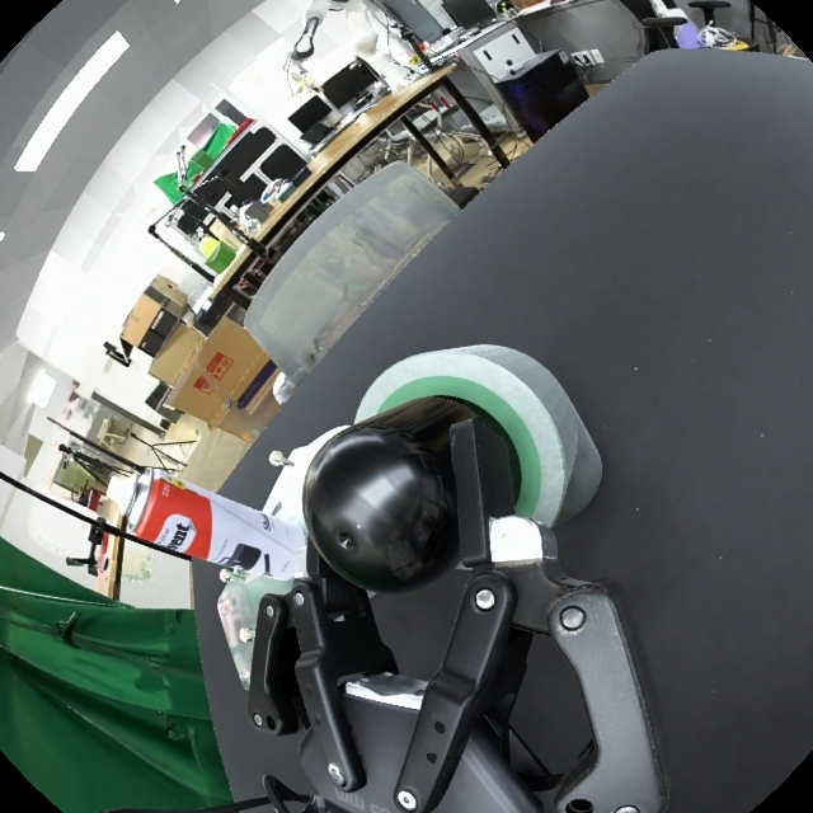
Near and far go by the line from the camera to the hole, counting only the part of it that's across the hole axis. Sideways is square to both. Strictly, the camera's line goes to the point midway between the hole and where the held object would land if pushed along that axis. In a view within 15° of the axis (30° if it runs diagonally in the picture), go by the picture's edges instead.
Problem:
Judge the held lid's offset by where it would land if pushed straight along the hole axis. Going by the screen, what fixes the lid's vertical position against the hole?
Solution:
Bring it lower
